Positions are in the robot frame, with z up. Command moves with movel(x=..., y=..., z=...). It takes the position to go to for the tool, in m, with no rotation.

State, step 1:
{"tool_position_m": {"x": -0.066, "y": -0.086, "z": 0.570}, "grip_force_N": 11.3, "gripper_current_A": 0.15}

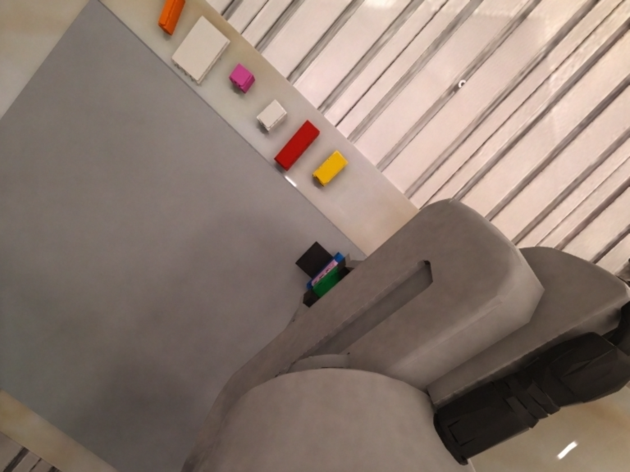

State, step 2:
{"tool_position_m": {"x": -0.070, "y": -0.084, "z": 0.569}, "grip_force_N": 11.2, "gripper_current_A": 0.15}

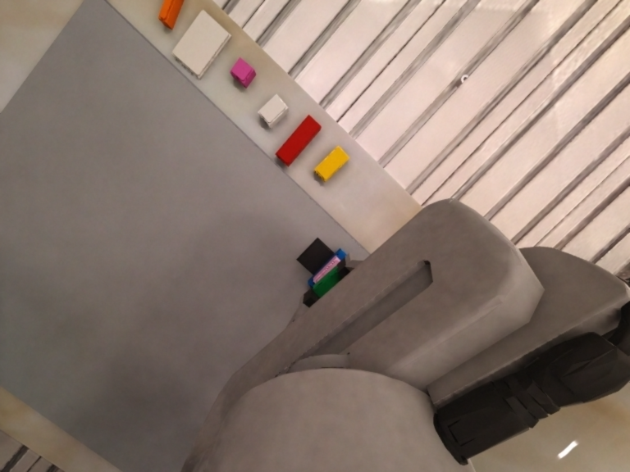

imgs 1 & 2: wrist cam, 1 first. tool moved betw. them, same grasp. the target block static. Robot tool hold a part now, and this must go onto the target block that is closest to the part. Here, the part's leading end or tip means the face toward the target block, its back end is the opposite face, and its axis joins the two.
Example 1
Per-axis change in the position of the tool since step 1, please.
{"x": -0.004, "y": 0.002, "z": -0.001}
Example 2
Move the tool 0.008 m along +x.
movel(x=-0.062, y=-0.084, z=0.569)
